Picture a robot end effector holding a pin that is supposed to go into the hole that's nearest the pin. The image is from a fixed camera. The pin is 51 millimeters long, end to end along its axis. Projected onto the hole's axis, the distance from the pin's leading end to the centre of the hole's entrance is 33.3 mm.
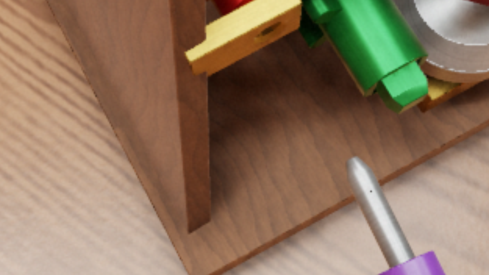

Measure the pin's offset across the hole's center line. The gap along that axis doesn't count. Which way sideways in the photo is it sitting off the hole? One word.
right

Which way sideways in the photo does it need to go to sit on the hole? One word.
left

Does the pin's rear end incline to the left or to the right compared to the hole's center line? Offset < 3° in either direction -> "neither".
Left

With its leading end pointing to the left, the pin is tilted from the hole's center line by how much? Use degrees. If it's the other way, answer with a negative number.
-4.8
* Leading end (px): (351, 158)
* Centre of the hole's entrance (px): (270, 32)
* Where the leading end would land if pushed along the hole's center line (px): (276, 35)

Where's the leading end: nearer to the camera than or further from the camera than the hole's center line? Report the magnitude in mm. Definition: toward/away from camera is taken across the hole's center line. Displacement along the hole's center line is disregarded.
5 mm further
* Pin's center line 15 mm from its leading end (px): (381, 220)
